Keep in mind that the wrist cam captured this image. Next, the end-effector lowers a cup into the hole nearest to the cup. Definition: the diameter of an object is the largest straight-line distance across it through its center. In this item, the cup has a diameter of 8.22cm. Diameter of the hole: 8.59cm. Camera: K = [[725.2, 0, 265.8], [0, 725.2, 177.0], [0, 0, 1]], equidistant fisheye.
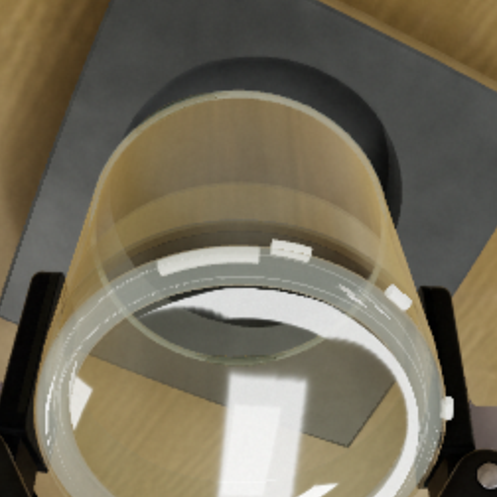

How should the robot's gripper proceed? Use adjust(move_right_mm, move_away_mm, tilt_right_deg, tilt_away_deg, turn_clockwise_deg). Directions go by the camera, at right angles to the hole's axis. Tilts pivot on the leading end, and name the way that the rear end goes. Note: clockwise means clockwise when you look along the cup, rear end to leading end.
adjust(4.8, -3.8, -1, 2, 0)
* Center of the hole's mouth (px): (254, 202)
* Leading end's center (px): (237, 236)
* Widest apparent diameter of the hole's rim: 291 px
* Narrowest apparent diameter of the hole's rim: 269 px
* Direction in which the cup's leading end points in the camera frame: [-0.04, -0.34, 0.94]
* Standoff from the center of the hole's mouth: 15.1 mm
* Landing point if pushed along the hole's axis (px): (238, 213)
